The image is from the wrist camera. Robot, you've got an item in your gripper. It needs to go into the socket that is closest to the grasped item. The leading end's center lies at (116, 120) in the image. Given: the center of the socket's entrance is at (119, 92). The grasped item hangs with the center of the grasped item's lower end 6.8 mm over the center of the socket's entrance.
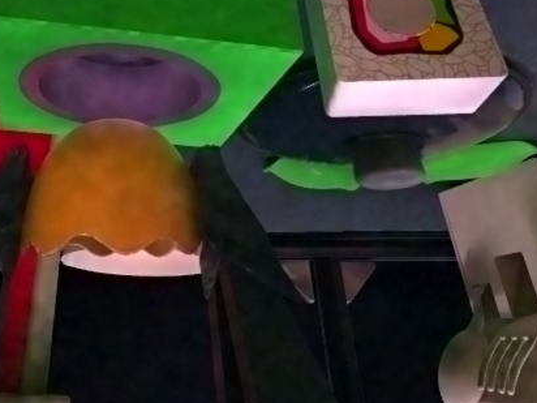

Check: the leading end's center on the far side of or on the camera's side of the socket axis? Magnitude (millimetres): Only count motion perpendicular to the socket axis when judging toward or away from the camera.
Far side, 2.8 mm
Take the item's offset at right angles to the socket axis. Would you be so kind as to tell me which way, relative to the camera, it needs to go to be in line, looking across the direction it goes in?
Toward the camera
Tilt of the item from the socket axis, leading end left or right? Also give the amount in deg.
Left, 1°
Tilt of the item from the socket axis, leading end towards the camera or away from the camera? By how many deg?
Towards, 7°
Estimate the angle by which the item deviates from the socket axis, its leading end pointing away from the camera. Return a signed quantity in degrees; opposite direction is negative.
-7
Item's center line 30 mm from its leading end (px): (111, 251)
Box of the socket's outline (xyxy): [38, 53, 201, 121]
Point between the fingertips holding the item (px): (114, 144)
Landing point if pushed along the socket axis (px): (118, 96)
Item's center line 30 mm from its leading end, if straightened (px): (108, 249)
